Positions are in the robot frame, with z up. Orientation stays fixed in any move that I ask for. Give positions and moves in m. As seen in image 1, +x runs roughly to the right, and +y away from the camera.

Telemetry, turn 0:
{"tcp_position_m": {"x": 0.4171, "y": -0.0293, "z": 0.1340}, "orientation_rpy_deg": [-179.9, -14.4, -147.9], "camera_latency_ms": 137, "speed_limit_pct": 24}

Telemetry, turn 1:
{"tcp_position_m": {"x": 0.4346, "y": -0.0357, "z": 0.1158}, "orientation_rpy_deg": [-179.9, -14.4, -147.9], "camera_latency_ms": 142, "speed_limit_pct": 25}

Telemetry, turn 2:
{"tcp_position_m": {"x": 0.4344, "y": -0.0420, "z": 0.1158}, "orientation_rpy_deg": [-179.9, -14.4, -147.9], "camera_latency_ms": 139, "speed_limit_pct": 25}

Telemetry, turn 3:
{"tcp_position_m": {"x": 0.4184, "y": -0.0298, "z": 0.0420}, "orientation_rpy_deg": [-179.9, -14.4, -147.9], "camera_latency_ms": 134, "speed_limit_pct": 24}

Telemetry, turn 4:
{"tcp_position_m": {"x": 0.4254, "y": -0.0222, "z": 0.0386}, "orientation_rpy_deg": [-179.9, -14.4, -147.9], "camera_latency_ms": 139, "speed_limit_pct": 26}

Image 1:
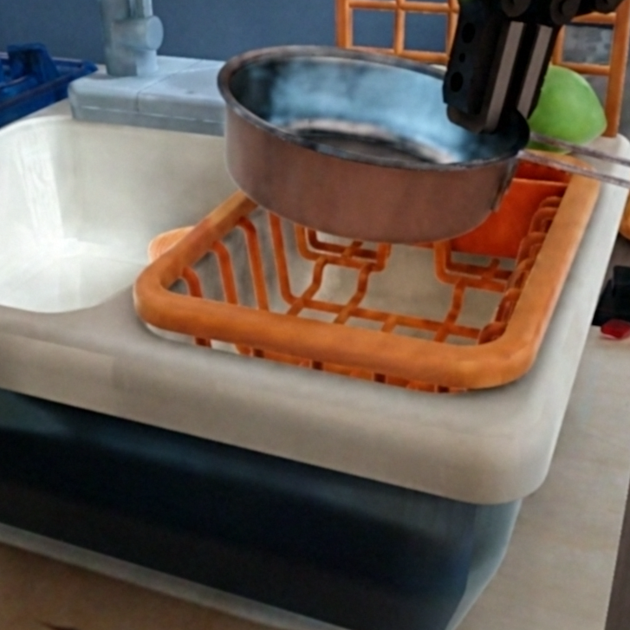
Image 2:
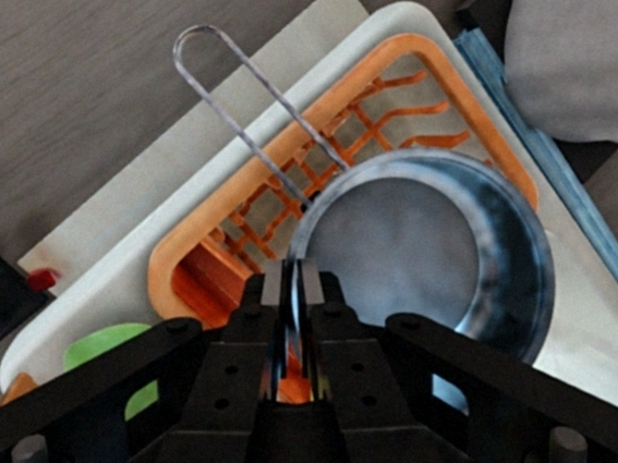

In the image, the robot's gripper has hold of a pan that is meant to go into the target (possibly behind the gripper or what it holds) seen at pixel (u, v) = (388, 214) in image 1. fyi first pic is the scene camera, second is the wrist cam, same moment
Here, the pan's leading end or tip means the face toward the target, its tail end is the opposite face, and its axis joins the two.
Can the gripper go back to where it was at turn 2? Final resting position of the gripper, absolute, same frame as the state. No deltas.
{"x": 0.4344, "y": -0.0420, "z": 0.1158}
